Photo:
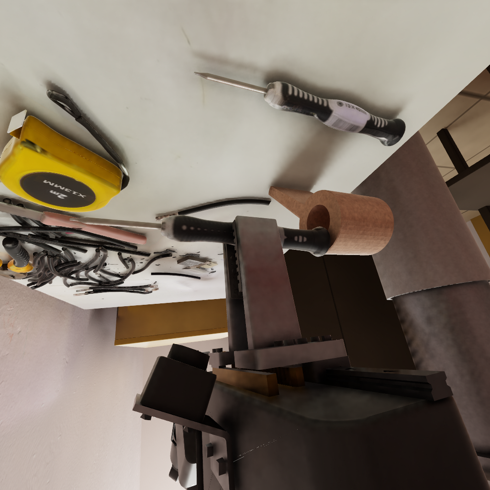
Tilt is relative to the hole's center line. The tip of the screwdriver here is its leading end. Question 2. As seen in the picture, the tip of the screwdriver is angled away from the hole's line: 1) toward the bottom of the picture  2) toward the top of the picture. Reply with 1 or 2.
1

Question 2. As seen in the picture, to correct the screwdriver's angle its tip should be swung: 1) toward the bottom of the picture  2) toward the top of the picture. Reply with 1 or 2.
2

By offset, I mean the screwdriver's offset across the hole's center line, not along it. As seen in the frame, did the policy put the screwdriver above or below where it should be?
Below

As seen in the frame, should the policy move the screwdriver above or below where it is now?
Above

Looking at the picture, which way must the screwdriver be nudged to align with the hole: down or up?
Up

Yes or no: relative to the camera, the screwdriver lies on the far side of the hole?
No

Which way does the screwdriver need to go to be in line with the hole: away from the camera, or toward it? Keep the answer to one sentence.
It needs to go away from the camera.
